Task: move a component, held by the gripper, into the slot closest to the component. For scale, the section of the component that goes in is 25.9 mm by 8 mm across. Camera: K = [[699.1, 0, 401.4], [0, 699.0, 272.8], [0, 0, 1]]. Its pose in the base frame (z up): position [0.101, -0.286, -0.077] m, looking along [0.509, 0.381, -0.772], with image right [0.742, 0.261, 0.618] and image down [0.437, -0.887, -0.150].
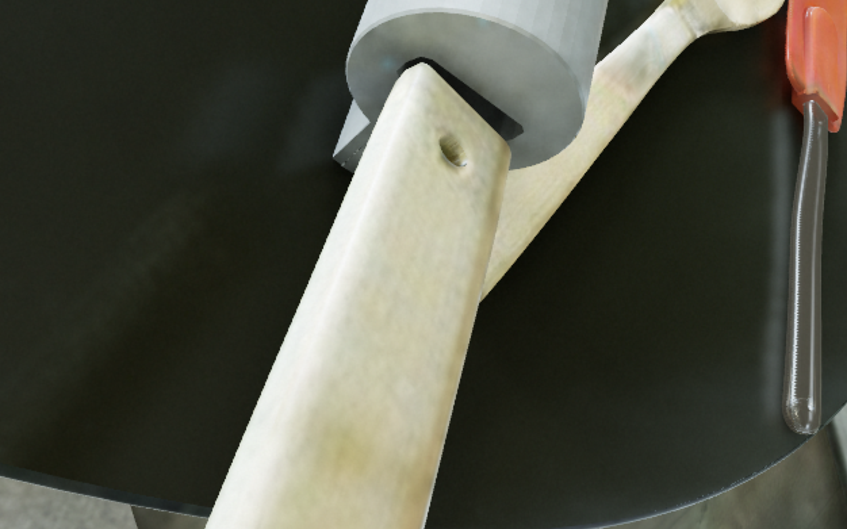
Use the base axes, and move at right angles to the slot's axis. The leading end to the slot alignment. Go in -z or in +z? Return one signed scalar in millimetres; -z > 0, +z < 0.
3

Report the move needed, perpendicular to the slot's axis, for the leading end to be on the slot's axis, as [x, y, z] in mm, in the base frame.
[2.4, 0.0, -3.2]

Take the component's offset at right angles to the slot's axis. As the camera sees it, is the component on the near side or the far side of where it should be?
the near side

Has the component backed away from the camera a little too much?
No

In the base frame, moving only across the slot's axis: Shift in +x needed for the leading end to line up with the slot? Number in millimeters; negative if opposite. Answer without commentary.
2

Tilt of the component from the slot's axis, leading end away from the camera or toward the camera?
away

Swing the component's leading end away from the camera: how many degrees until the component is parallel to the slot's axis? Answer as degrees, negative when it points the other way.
-18

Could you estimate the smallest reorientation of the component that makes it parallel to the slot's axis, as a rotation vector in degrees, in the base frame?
[14, 0, 12]
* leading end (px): (457, 110)
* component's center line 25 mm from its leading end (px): (426, 197)
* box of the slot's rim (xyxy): [391, 50, 529, 147]
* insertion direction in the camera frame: [0.26, -0.89, 0.38]
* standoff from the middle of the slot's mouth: 5 mm
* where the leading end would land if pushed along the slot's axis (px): (463, 90)
